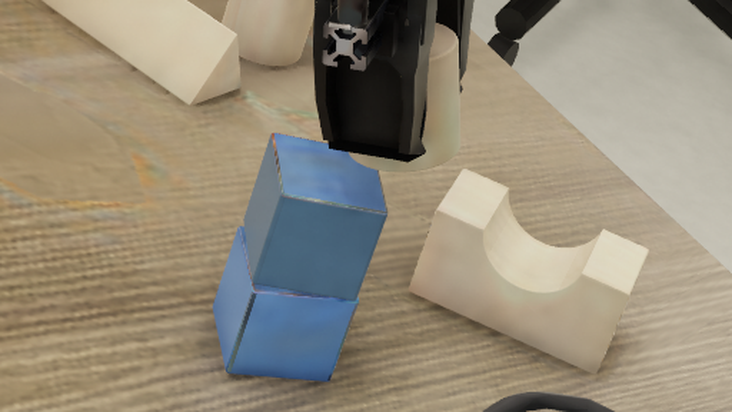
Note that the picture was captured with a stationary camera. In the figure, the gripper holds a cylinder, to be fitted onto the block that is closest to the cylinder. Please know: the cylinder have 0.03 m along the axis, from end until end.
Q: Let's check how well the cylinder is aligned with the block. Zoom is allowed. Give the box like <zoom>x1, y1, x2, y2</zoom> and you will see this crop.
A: <zoom>240, 0, 580, 340</zoom>
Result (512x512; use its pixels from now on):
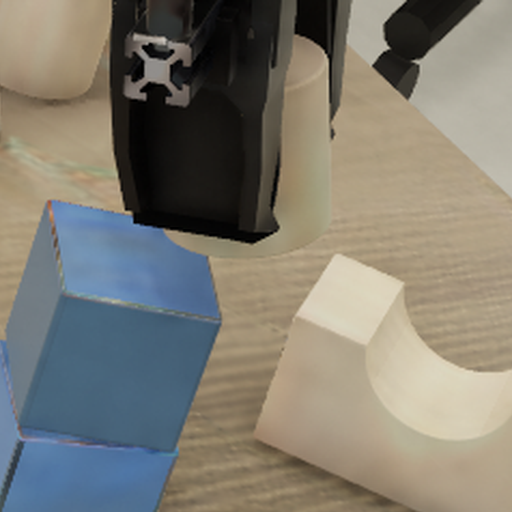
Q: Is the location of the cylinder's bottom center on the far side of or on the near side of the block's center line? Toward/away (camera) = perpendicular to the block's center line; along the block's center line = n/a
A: near side
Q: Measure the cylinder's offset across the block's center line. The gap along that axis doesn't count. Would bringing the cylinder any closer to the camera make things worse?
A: Yes
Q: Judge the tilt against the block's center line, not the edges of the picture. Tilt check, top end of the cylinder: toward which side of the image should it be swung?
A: Right
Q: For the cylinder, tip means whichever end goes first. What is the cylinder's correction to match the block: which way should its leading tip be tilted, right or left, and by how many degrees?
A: Left, 20 degrees
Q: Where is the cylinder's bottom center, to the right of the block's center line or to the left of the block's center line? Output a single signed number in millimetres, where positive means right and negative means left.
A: 16.2
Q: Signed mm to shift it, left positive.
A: 16.2 mm
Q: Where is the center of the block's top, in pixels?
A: (134, 258)
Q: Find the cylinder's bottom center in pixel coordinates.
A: (246, 220)
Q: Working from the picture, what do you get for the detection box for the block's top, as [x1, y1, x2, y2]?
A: [45, 196, 225, 322]
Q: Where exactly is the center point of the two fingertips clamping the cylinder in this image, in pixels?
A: (238, 177)
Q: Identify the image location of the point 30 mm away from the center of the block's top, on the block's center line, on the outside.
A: (183, 114)
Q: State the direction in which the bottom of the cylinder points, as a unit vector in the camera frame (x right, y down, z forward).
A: [0.05, 0.88, 0.48]
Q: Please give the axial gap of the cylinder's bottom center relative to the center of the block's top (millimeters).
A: 15.4 mm
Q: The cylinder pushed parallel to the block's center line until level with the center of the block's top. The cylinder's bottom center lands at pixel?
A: (220, 292)
